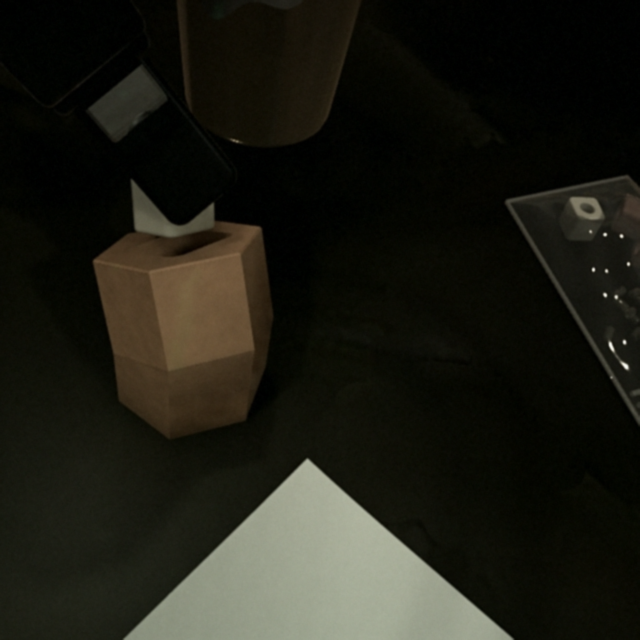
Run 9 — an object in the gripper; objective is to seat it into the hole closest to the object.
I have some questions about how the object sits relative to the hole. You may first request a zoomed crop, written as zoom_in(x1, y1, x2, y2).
zoom_in(90, 160, 270, 340)
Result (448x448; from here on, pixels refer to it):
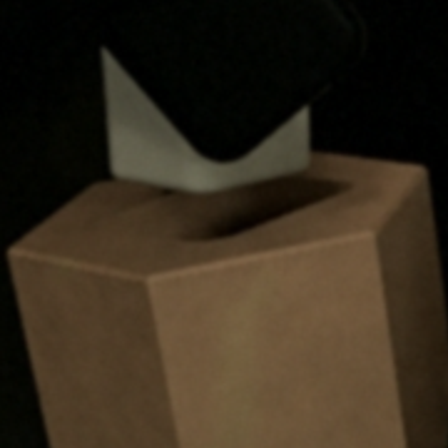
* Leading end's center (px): (212, 174)
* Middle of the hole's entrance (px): (223, 205)
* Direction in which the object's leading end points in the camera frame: [-0.01, 0.94, 0.35]
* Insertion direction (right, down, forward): [0.10, 0.92, 0.38]
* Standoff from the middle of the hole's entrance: 3.2 mm
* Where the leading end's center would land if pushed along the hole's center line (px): (217, 201)
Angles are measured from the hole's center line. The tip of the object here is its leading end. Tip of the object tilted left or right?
Left
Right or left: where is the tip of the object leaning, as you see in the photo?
left
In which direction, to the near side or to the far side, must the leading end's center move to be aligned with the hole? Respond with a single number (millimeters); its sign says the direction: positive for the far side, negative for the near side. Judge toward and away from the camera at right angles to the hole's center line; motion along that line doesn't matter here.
-1.9
